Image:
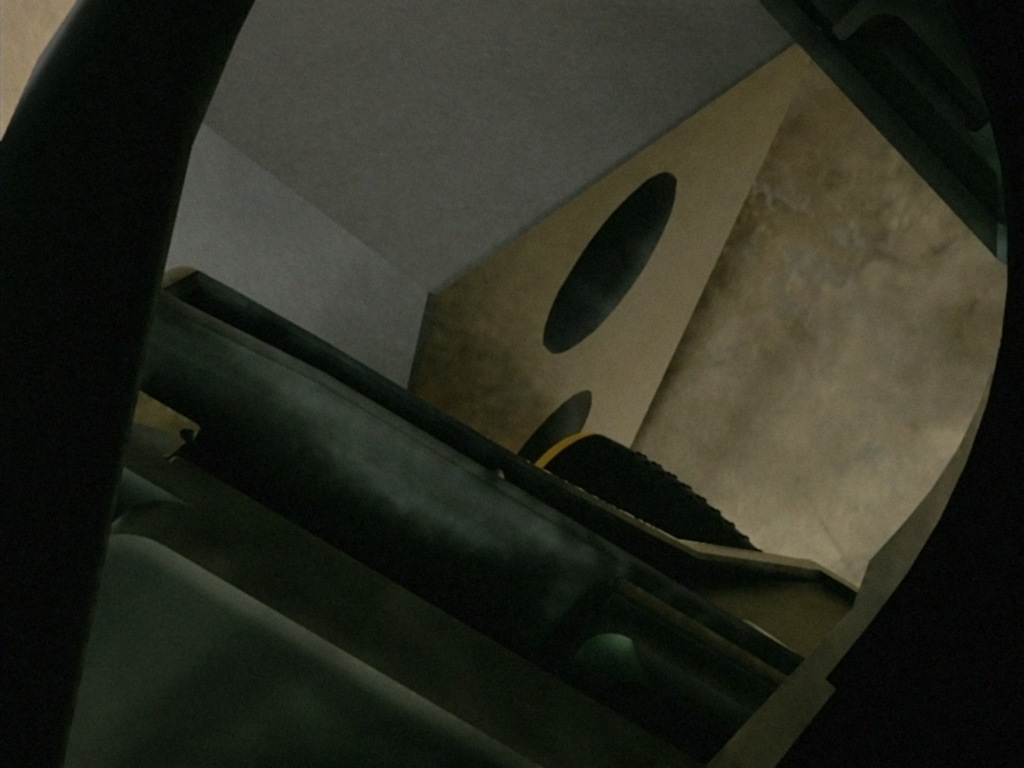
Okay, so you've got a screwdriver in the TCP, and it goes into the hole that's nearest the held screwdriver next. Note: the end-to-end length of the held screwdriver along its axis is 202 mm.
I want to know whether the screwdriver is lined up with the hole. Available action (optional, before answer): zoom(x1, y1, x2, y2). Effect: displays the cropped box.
zoom(430, 350, 700, 620)
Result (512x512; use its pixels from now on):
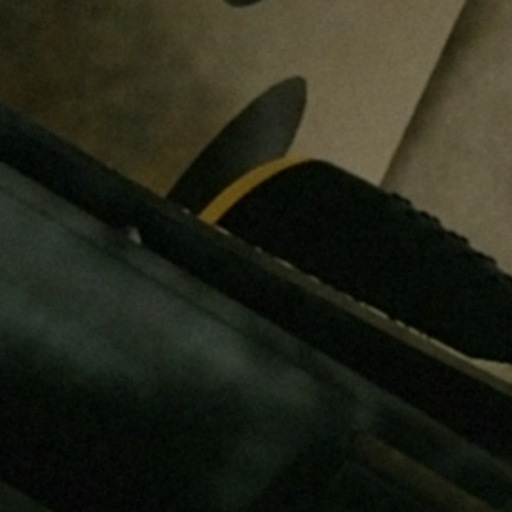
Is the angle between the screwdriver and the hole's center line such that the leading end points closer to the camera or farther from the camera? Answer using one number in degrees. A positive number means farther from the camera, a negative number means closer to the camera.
+12
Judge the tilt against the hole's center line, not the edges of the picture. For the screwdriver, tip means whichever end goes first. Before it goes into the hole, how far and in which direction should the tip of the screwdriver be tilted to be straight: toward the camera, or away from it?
12° toward the camera
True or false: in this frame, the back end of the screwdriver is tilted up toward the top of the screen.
False
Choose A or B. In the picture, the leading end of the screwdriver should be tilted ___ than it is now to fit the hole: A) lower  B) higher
A
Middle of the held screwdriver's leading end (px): [226, 224]
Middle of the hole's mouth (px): [206, 213]
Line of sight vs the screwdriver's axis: 65°
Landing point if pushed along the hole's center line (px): [208, 210]
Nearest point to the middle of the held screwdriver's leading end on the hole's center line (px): [223, 226]
